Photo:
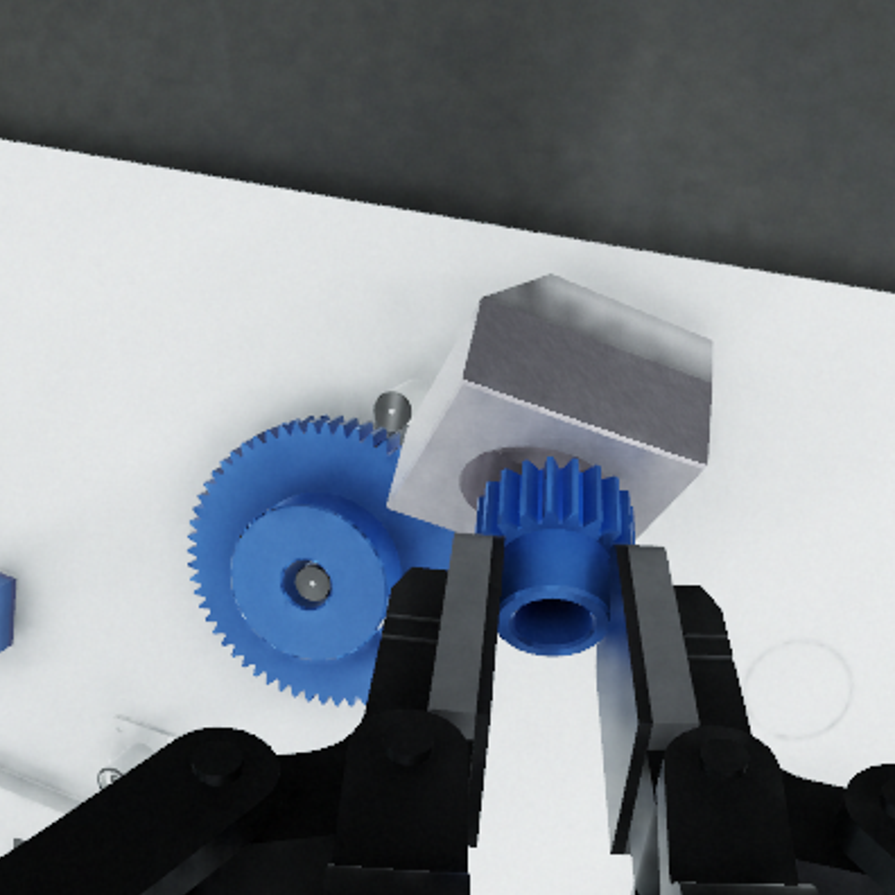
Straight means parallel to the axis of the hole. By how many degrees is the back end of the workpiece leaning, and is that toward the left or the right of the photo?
6°, toward the right.
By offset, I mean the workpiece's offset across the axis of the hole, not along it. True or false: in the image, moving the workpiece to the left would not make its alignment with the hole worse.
True
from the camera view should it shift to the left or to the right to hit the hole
to the left
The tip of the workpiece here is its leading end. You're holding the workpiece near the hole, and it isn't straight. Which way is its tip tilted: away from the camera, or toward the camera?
away
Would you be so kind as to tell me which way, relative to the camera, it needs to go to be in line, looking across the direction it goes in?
Away from the camera
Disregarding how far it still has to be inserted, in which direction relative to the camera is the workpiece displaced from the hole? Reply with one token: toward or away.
toward
